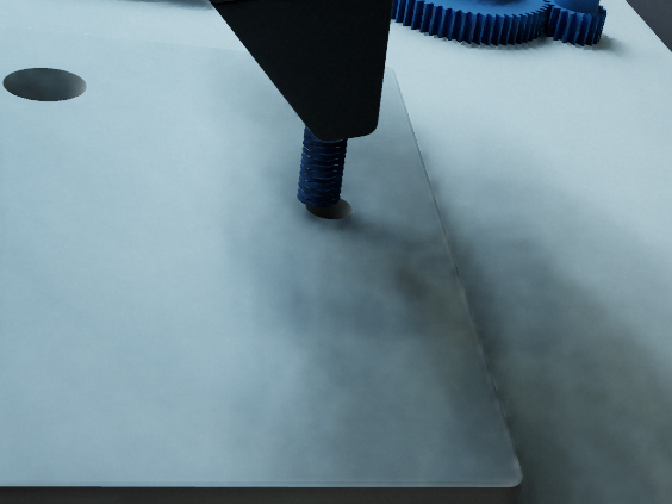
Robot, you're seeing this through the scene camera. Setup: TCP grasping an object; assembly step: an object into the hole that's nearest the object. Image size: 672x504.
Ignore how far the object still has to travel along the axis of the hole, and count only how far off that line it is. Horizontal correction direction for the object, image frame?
right

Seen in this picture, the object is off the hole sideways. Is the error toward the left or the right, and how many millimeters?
Toward the left, 2.3 mm

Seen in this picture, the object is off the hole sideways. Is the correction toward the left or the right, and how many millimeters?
Toward the right, 2.3 mm

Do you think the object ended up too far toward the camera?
Yes

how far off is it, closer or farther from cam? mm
closer, 1.0 mm

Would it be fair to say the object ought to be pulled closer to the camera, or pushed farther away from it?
pushed
